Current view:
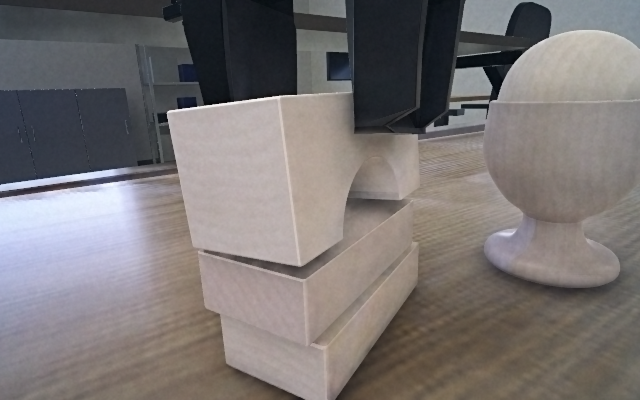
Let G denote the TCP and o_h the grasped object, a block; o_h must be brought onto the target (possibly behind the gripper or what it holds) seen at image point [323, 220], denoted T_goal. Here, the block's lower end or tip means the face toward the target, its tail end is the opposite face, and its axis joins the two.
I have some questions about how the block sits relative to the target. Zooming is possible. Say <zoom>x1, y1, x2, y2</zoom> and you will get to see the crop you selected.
<zoom>70, 0, 430, 360</zoom>
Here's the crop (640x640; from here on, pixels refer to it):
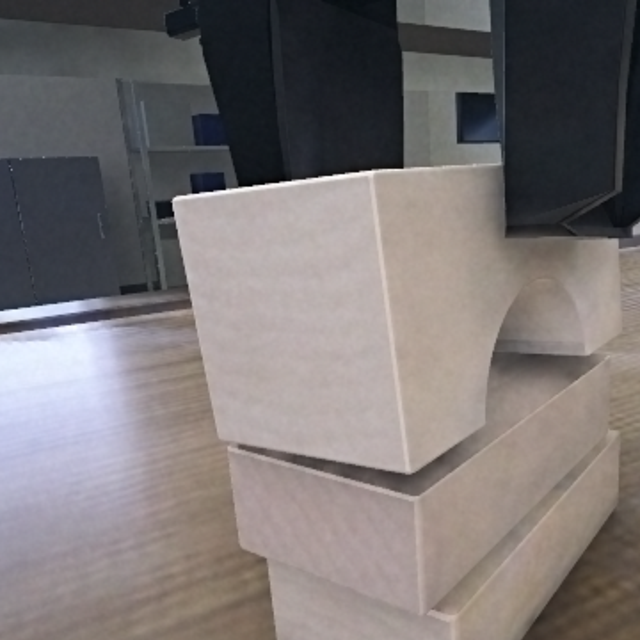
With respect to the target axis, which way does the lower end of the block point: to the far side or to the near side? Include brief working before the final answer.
If it were straight, the block would be seen about 72° from end-on
It's seen about 74° from end-on
Its tail end leans 74 - 72 = 2° to the far side, so its lower end points to the near side
Final answer: near side
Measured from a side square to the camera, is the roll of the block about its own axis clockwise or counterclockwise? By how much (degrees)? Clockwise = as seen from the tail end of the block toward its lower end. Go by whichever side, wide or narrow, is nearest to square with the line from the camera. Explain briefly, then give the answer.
Across its lower end, its midline runs from (376, 372) to (546, 386)
Square to the camera, that would run from (354, 389) to (554, 368)
So it's rolled about 34° clockwise
Final answer: 34° clockwise
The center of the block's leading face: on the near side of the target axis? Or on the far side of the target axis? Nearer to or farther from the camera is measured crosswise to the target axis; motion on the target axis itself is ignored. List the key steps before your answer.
Lower end at (454, 378), target at (450, 391)
Gap along the axis ≈ 2.5 mm
Pushed straight on, it lands at (454, 395)
Its miss has a component of 3.4 px to the near side
Scale that way ≈ 2.19 px/mm
Offset = 3.4 / 2.19 = 1.6 mm
Final answer: near side
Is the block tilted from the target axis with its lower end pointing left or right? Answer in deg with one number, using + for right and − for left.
4
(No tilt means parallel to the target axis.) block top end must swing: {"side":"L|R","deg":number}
{"side":"R","deg":4}
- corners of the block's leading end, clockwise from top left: (217, 442), (475, 329), (623, 333), (411, 477)
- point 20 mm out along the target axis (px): (446, 257)
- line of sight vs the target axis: 71°
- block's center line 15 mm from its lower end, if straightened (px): (451, 276)
